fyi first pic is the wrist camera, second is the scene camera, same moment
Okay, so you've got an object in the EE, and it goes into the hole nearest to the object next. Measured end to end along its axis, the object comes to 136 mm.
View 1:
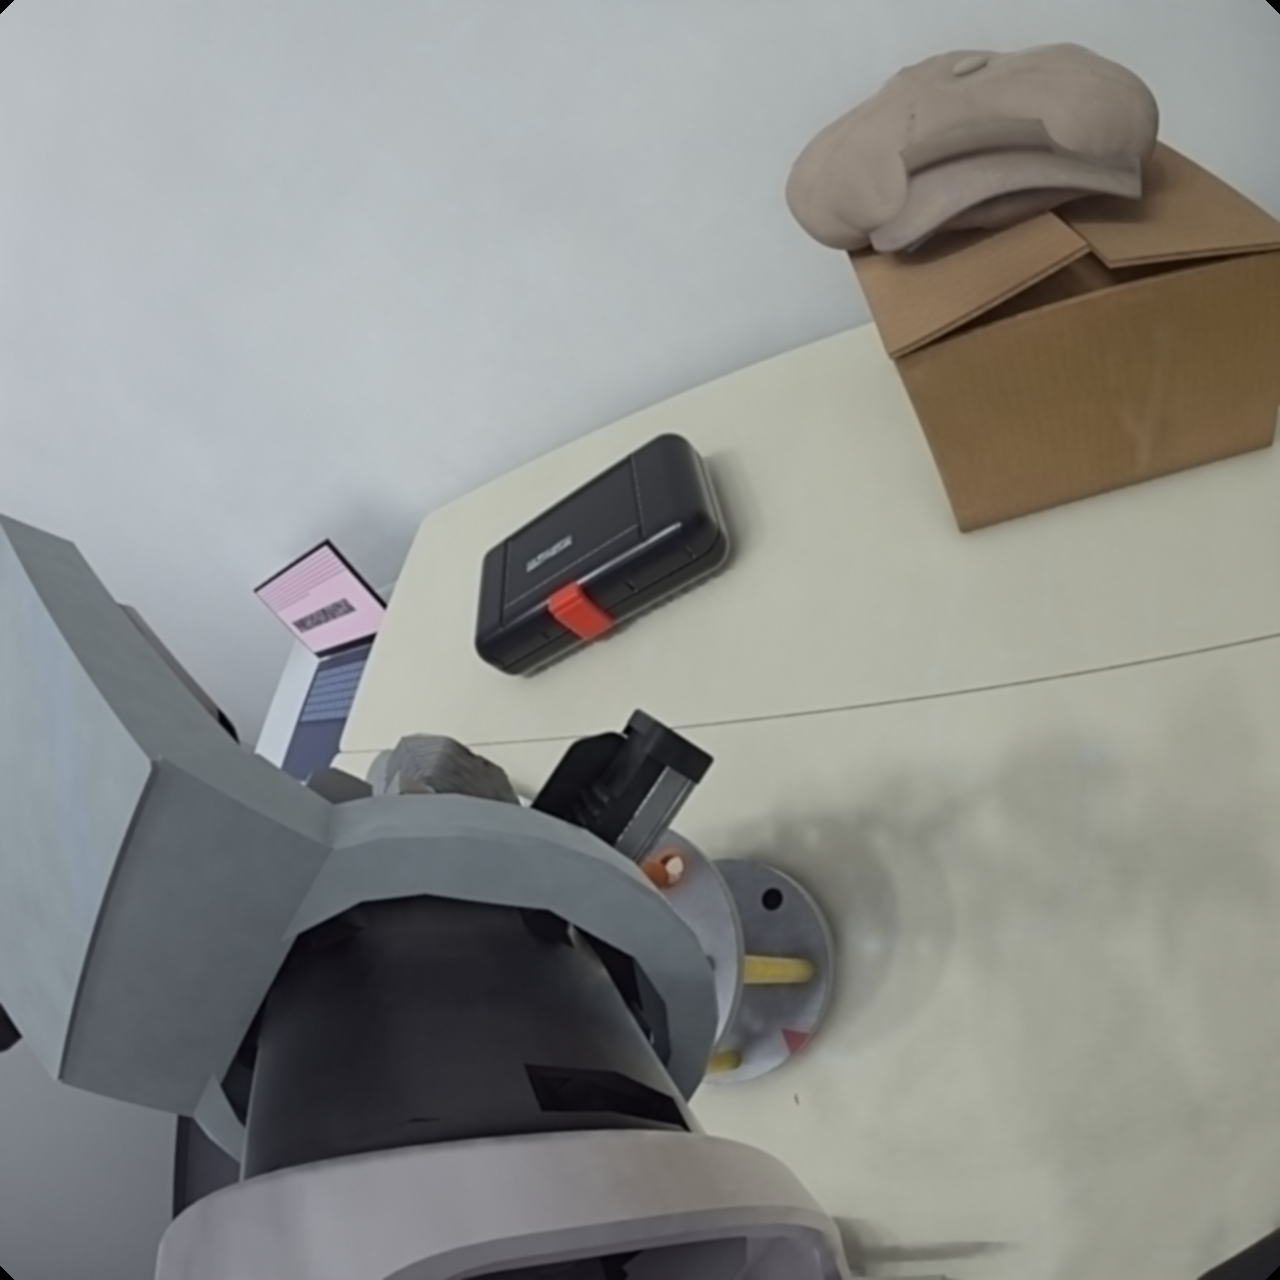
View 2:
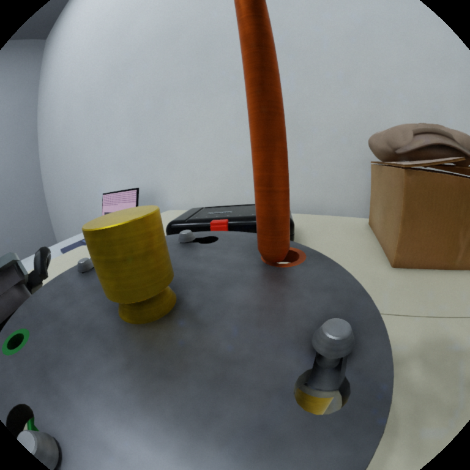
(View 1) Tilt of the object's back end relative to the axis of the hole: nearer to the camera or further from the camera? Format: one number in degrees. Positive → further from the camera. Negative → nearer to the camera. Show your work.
Leading end at [660, 878]
50 mm back along its center line: [583, 853]
If it were straight, that would be at [582, 854]
The difference has a component of 1.3 px nearer to the camera
At about 2.08 px/mm, that's 1.3 / 2.08 = 0.6 mm
Its back end leans asin(0.6 / 50) = 1° that way, so its leading end points further from the camera
Answer: -1
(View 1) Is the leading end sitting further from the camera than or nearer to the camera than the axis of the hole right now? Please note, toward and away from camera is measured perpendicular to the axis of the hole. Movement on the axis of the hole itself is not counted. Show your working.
View 1: leading end at [660, 878], hole at [669, 868]
View 2: leading end at [273, 257], hole at [283, 256]
Let g be the gap along the axis, d the offset away from view 1's camera, and s the offset downward in view 1
s ≈ 4.9 mm
In view 1 it looks 2.1 mm out along the axis: 0.57 g + 0.82 d - 0.01 s = 2.1
In view 2 it looks -0.3 mm out along the axis: 0.9 g + 0.2 d - 0.4 s = -0.3
Solving: g = 1.5 mm, d = 1.6 mm
Answer: Further
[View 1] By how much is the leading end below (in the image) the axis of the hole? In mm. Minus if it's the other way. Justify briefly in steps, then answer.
Leading end at [660, 878], hole at [669, 868]
Gap along the axis ≈ 1.4 mm
Pushed straight in, it lands at [662, 878]
Its miss has a component of 11.5 px toward the bottom of the picture
Scale that way ≈ 2.36 px/mm
Offset = 11.5 / 2.36 = 4.9 mm
Answer: 4.9
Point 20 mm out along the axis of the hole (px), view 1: [641, 859]
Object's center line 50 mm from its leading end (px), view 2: [266, 117]
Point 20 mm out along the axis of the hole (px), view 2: [282, 206]
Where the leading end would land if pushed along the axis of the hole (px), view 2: [273, 260]
